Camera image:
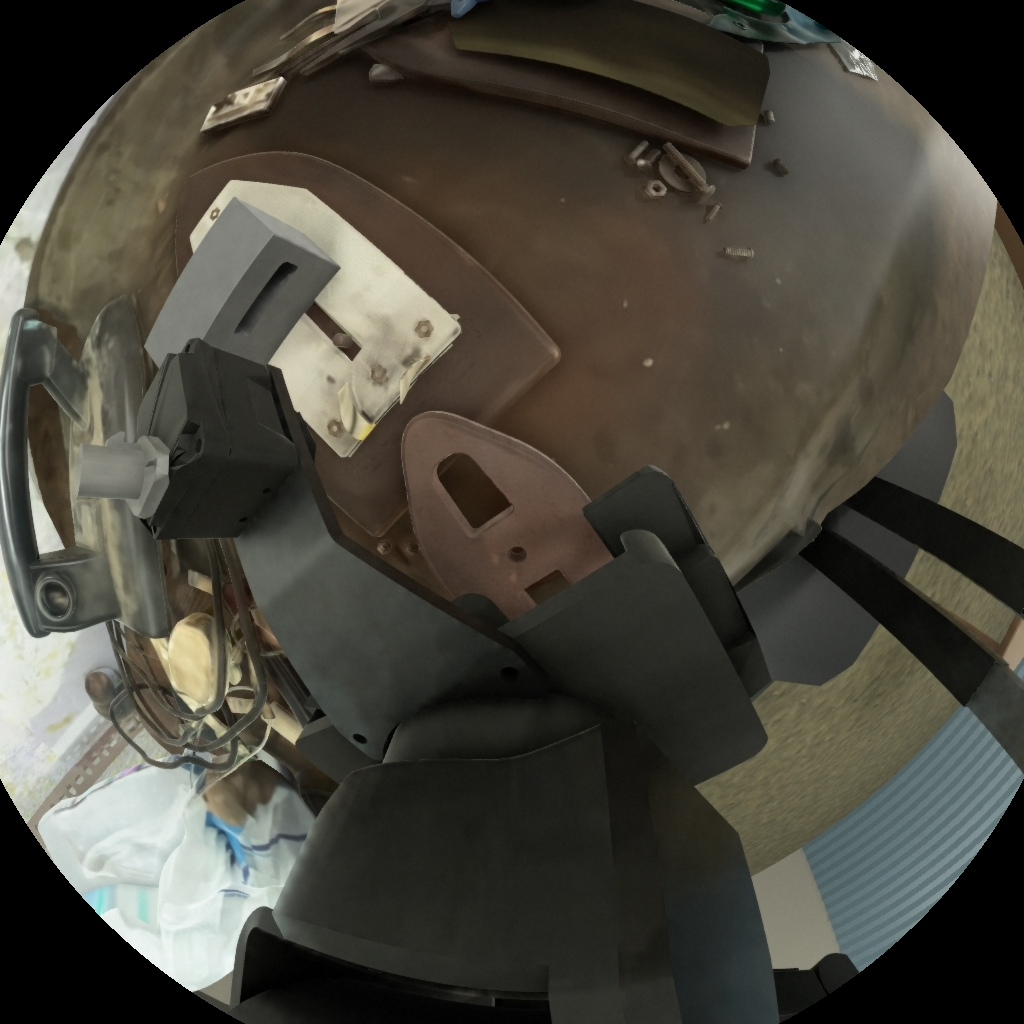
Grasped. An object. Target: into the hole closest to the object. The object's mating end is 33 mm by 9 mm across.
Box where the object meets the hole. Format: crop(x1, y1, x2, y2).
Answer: crop(90, 90, 690, 690)
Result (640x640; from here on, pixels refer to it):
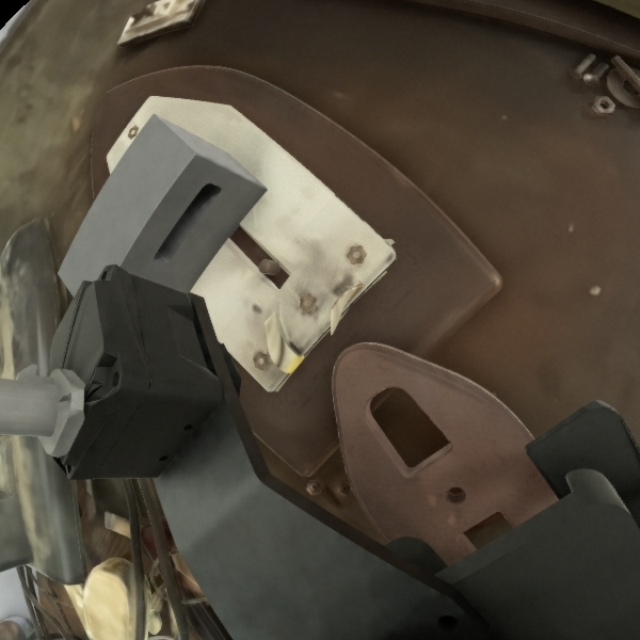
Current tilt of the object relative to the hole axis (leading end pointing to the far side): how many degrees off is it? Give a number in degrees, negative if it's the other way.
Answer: -4.0
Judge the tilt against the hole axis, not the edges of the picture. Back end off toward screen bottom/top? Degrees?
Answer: Toward screen bottom, 7.4°
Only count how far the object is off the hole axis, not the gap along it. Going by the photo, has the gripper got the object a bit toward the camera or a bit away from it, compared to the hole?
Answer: A bit away from the camera, 19 mm.
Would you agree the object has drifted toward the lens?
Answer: No
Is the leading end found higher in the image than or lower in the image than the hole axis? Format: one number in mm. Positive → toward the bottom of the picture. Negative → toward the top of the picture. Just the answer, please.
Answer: -10
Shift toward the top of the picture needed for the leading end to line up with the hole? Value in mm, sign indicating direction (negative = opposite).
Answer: -10
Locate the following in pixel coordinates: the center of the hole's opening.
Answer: (185, 224)
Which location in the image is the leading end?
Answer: (346, 349)
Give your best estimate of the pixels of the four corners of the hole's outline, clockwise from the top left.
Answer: (207, 181), (222, 188), (168, 262), (150, 261)
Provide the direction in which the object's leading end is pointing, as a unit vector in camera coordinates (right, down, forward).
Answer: [-0.58, -0.77, -0.26]
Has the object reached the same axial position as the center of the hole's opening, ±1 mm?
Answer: No
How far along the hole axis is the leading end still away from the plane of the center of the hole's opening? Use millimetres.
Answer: 74 mm
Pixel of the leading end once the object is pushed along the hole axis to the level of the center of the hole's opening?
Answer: (221, 223)
